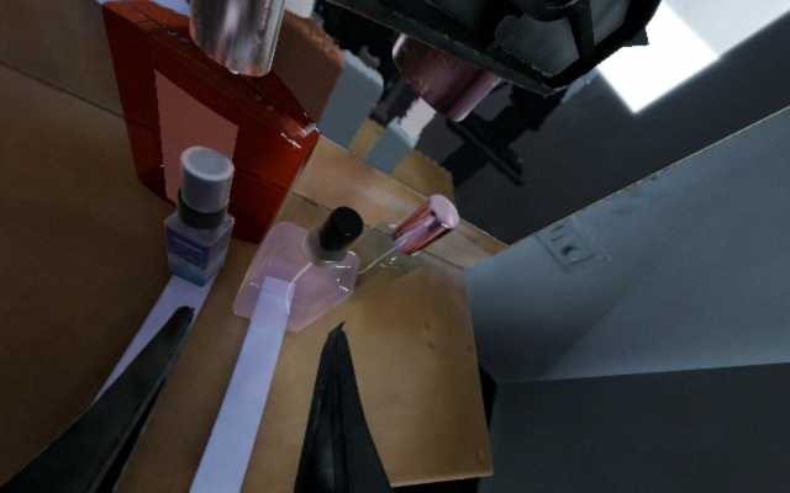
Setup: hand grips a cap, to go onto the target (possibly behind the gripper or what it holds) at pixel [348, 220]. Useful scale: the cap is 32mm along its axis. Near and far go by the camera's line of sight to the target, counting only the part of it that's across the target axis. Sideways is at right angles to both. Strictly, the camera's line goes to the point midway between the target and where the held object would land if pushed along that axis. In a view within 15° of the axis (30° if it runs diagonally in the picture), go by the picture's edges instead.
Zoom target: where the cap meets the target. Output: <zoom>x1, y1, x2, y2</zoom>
<zoom>280, 0, 590, 310</zoom>
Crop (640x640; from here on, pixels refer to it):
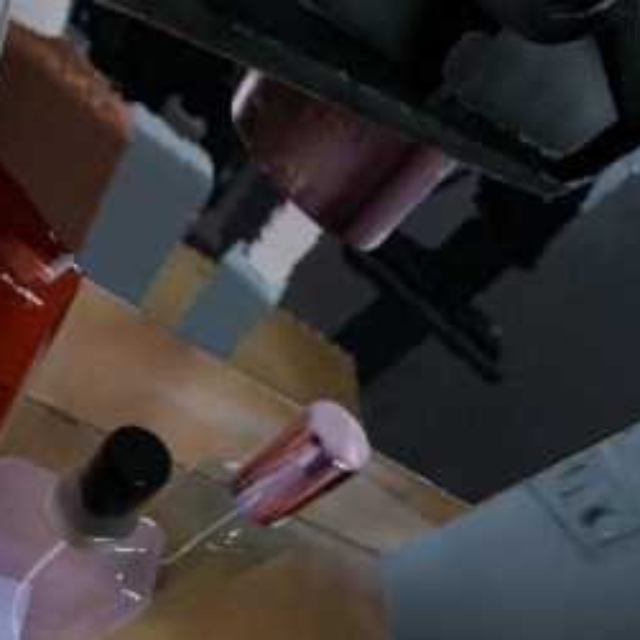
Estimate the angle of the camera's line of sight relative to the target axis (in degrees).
43
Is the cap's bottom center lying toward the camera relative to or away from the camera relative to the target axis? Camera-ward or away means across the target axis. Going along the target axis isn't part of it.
away
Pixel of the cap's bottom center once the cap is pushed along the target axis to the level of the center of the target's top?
(124,414)
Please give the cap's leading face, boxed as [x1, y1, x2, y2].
[229, 96, 377, 251]
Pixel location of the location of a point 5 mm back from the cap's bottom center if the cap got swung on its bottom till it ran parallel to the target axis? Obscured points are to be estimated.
(347,126)
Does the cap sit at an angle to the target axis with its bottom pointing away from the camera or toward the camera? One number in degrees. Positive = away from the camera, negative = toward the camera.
0
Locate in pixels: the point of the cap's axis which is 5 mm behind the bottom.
(346,125)
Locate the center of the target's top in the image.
(141,454)
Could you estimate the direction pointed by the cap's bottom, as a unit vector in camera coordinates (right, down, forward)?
[-0.58, 0.44, 0.69]
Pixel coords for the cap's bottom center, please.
(309,174)
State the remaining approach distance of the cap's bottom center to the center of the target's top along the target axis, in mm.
42 mm
